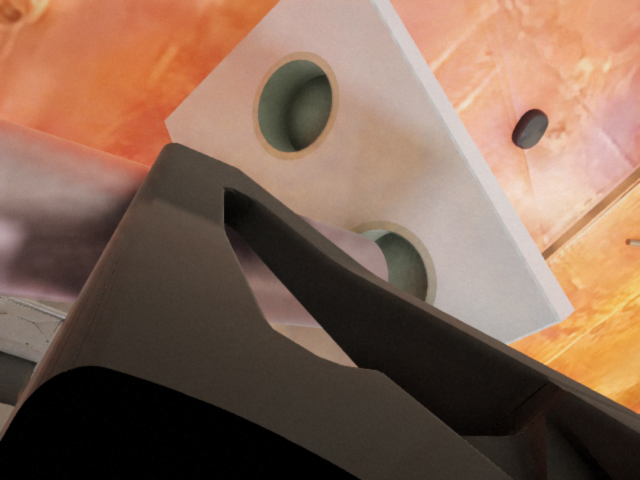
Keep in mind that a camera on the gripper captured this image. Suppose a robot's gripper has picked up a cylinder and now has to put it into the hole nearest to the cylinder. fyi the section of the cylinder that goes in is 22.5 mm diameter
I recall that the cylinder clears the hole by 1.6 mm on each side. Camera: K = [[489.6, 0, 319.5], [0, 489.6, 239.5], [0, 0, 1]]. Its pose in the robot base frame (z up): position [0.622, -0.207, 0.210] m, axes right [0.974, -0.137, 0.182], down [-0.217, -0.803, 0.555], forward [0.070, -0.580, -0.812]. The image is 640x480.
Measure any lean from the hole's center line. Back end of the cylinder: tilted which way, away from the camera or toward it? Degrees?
Away from the camera, 9°
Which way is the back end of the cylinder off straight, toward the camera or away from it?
Away from the camera, by 9°.
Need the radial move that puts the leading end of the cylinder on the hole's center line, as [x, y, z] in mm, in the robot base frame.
[2.0, 0.2, 1.9]
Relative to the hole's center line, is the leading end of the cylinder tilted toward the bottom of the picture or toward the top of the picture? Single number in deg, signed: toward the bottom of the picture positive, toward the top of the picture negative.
+12
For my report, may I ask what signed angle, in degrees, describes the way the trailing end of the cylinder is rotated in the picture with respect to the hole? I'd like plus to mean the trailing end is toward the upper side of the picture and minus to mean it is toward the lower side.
+12°
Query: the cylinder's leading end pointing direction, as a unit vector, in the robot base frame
[0.67, -0.66, -0.34]
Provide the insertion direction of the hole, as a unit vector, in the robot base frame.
[0.59, -0.57, -0.57]
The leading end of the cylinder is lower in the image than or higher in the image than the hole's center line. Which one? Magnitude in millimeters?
Higher, 1 mm
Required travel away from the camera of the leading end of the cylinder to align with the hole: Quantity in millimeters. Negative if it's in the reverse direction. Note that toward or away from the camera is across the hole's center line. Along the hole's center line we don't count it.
-3
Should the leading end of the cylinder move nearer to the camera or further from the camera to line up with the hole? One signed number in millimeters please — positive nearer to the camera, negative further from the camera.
+3
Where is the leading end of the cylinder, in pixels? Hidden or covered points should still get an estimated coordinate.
x=348, y=281
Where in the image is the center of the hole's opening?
x=377, y=281
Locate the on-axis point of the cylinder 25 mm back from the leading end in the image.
x=267, y=264
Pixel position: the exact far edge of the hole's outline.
x=333, y=286
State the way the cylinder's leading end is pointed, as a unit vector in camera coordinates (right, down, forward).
[0.68, 0.19, 0.70]
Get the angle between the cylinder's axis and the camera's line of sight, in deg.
41 deg
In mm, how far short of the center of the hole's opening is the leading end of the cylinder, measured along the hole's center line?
10 mm
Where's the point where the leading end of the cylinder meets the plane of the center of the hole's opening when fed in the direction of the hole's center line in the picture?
x=367, y=279
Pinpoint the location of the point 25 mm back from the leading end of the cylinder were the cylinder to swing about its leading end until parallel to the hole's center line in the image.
x=282, y=288
